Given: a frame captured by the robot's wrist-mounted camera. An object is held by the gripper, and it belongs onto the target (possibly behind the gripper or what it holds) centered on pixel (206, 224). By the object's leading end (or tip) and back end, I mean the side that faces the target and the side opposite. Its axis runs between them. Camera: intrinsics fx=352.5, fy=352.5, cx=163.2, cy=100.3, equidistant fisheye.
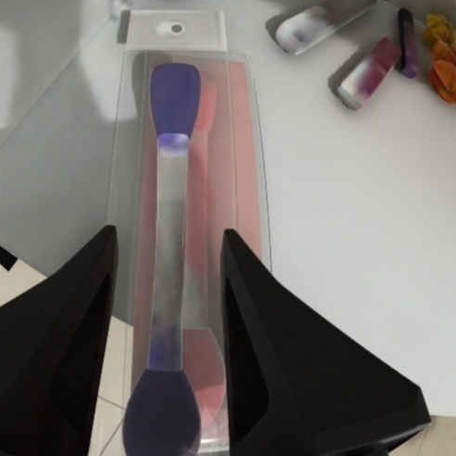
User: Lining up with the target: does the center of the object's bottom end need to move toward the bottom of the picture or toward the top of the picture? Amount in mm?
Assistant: Up, 1 mm

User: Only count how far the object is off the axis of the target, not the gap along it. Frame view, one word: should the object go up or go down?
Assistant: up

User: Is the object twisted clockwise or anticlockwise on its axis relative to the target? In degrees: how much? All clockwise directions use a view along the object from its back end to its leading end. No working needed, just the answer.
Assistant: Clockwise, 0.3°

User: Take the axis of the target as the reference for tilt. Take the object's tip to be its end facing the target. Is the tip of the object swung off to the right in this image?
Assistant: Yes.

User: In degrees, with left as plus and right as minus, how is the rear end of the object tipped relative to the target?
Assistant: +8.2°

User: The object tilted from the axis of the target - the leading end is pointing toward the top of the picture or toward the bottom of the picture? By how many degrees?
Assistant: Up, 1.2°
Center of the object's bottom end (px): x=171, y=217
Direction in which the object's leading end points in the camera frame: [0.04, 0.52, 0.85]
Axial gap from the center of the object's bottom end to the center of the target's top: 12 mm
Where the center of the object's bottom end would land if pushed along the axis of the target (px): x=166, y=225
